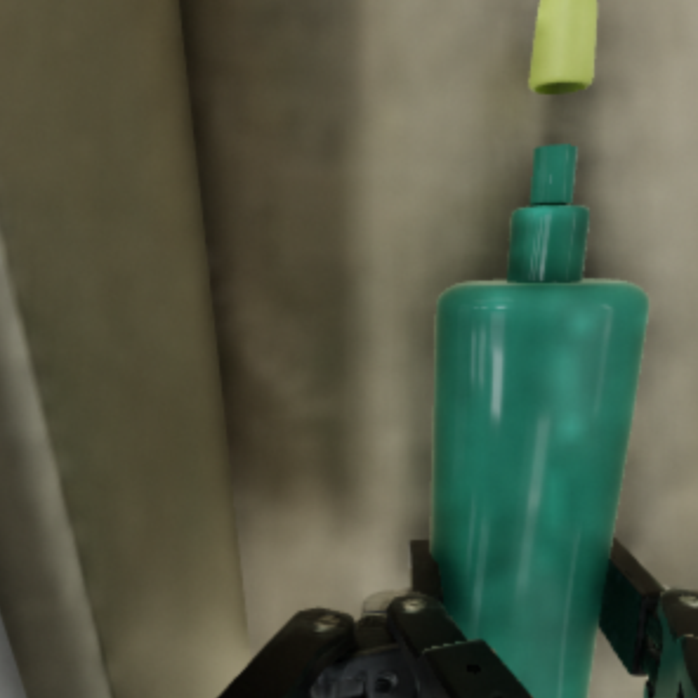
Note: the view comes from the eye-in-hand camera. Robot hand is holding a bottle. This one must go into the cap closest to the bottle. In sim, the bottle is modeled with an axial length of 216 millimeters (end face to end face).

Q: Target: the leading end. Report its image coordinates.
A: x=555, y=148

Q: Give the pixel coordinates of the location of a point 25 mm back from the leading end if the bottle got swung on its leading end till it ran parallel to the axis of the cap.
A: x=543, y=280

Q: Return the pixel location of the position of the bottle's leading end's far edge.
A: x=555, y=151

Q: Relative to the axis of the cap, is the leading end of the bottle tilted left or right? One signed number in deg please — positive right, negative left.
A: 0

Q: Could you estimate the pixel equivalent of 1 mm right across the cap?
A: 5.4

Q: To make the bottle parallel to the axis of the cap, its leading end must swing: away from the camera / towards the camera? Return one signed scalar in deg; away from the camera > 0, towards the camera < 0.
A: -1

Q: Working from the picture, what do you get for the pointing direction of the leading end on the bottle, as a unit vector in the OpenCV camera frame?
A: [-0.01, -0.92, -0.39]

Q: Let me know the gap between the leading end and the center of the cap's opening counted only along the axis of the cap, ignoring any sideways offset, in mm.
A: 9.8

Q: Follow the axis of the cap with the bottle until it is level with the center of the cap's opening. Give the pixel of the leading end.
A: x=560, y=90

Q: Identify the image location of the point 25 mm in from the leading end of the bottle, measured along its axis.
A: x=544, y=280

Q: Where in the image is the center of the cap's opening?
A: x=560, y=88
